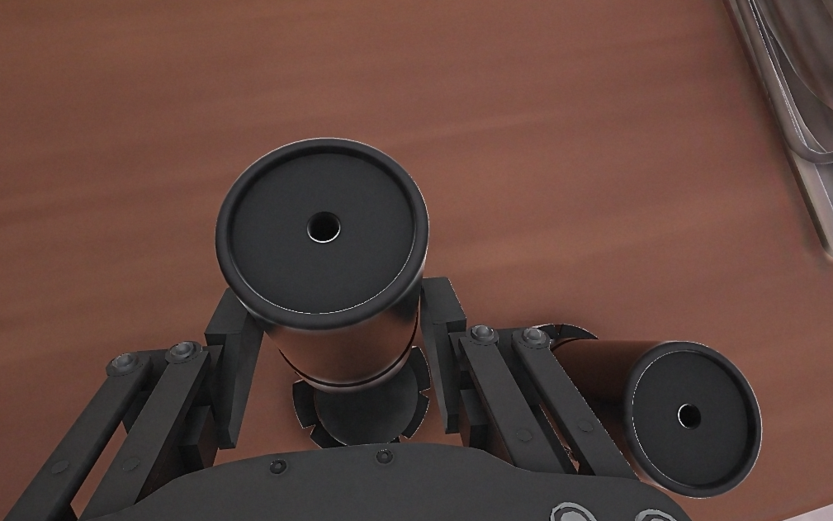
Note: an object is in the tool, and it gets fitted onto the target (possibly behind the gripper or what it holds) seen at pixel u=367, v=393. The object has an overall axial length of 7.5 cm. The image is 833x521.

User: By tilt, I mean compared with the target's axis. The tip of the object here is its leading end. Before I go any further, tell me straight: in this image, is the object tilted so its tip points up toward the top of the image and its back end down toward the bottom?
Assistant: No
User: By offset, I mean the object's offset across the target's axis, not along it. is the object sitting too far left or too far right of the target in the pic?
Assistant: too far left
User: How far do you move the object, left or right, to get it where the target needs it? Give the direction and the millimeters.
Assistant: 6.7 mm right
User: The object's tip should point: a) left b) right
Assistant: a
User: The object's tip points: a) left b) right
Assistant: b
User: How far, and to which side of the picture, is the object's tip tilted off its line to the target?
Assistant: 5° to the right
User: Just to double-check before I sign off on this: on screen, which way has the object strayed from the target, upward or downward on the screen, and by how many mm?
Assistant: Upward, 21.9 mm
